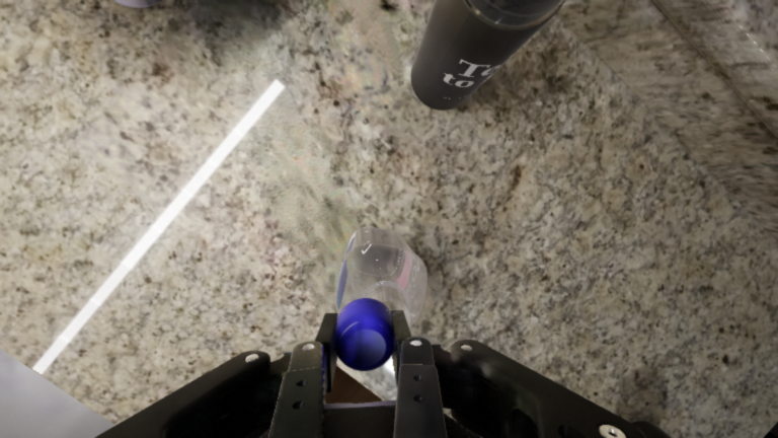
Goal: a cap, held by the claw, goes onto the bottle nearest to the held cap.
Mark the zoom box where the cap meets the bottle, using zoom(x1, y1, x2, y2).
zoom(300, 230, 450, 380)
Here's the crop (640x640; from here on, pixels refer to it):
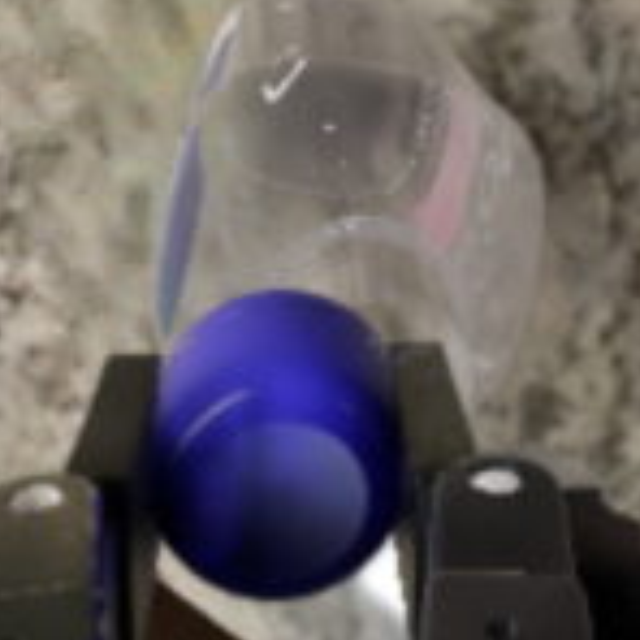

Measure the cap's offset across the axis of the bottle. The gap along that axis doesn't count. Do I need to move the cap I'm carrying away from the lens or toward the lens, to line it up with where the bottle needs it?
I need to move it away from the lens.

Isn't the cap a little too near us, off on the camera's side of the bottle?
Yes

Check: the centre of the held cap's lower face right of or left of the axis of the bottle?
Left

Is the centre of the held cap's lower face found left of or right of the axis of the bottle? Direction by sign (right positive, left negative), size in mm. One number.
-12.7

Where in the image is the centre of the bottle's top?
(377,384)

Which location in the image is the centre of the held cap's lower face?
(279,401)

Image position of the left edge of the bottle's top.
(279,394)

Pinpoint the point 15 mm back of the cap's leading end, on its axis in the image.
(278,471)

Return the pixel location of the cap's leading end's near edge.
(270,288)

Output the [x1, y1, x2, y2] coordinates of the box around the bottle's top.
[282, 290, 472, 477]

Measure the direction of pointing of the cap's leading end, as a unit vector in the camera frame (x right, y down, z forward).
[-0.08, -0.18, 0.98]

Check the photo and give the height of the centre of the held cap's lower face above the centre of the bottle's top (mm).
4.9

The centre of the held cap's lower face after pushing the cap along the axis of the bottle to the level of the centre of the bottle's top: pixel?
(279,385)

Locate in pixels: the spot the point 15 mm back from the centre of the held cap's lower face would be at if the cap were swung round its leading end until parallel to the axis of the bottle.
(278,460)
